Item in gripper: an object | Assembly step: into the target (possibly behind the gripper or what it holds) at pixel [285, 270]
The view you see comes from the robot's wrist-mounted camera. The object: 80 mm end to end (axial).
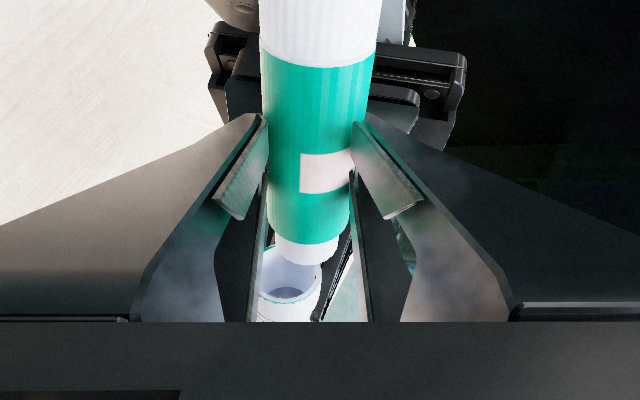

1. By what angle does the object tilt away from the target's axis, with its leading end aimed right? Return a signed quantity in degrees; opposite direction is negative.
0
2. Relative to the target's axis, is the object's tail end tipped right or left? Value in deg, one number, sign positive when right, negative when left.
0
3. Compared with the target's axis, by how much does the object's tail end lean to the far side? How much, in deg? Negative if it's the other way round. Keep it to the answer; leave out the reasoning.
+1
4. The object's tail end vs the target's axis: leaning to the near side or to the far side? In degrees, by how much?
far side, 1°
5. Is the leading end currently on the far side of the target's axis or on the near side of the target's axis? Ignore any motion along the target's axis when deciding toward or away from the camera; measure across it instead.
far side
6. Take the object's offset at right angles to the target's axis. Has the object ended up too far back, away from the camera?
Yes
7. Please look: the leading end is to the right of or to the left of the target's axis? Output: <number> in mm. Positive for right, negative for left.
+7
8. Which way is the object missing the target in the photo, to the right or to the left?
It's missing it to the right.
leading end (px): (306, 239)
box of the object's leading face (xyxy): [275, 216, 337, 265]
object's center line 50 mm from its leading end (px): (314, 103)
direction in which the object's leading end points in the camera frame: [-0.06, 0.70, 0.72]
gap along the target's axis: 15 mm
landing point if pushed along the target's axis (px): (305, 266)
